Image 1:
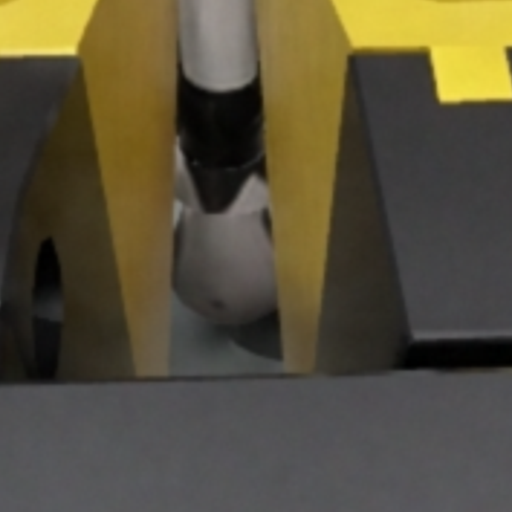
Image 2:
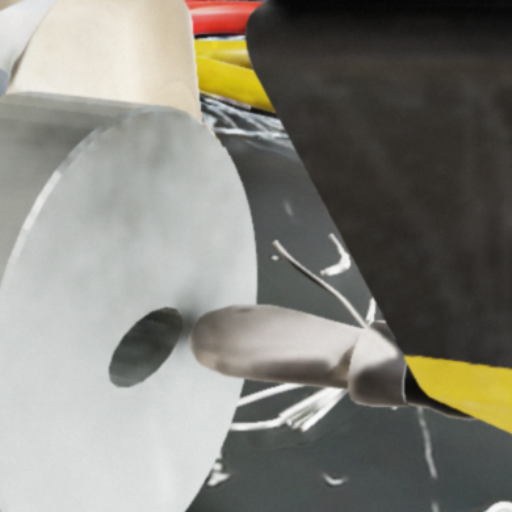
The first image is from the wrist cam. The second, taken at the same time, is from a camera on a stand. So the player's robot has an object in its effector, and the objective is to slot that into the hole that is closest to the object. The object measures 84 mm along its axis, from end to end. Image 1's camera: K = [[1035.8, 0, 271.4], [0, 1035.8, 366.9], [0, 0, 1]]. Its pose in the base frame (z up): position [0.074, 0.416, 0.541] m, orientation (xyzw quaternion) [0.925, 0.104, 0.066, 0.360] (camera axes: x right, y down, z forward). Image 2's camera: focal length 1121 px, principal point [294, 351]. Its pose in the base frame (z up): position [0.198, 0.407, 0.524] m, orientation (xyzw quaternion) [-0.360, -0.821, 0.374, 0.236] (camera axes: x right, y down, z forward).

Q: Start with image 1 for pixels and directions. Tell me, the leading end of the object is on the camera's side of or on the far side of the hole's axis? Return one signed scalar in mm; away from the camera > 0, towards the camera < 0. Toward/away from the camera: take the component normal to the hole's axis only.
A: 1.5
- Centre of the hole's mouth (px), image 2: [147, 346]
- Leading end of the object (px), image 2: [196, 330]
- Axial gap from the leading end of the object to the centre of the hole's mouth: 2.5 mm
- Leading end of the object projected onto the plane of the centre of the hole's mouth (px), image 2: [182, 327]
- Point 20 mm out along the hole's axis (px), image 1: [298, 244]
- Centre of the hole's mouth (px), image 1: [291, 335]
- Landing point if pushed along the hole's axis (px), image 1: [229, 325]
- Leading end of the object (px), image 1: [229, 315]
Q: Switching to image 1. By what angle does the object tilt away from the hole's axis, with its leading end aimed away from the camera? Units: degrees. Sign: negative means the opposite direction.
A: 1
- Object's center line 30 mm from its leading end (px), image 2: [386, 365]
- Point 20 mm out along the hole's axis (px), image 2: [273, 374]
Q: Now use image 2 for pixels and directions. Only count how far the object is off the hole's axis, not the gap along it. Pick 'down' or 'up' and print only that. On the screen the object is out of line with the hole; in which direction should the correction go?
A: down
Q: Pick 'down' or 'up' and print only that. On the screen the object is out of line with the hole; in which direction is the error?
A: up
